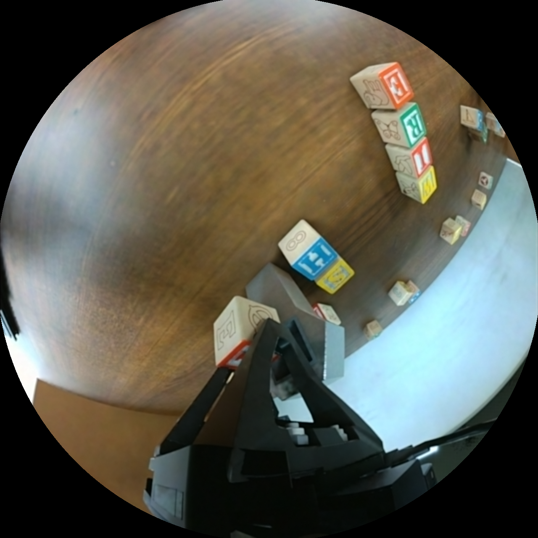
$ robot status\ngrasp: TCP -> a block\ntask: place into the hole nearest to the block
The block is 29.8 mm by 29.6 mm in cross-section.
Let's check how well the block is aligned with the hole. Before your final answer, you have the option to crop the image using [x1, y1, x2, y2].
[210, 260, 340, 390]
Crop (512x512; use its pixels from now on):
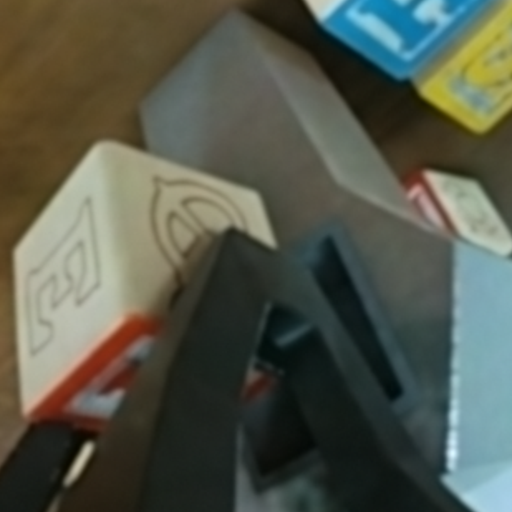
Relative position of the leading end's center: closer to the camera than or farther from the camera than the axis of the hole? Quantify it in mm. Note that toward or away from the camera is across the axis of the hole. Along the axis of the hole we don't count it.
Farther, 4.8 mm
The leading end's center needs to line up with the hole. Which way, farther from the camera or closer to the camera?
Closer
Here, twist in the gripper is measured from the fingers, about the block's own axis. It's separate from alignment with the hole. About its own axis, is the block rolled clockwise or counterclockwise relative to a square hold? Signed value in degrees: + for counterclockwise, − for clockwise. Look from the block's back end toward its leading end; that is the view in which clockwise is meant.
1.0
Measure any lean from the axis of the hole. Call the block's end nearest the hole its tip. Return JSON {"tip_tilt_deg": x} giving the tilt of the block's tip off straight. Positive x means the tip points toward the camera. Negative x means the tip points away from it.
{"tip_tilt_deg": 7.7}
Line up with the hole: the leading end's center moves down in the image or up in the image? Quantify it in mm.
Down, 4.5 mm
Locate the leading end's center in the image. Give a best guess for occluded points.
(228, 319)
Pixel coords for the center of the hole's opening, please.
(296, 358)
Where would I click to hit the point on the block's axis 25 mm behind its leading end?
(88, 286)
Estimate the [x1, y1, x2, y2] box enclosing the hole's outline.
[210, 233, 404, 478]
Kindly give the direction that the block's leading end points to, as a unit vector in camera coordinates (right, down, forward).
[0.78, 0.38, 0.50]
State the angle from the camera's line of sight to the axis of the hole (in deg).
39.7 degrees
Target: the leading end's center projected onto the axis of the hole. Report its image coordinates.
(245, 351)
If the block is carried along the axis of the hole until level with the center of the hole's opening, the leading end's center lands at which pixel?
(279, 329)
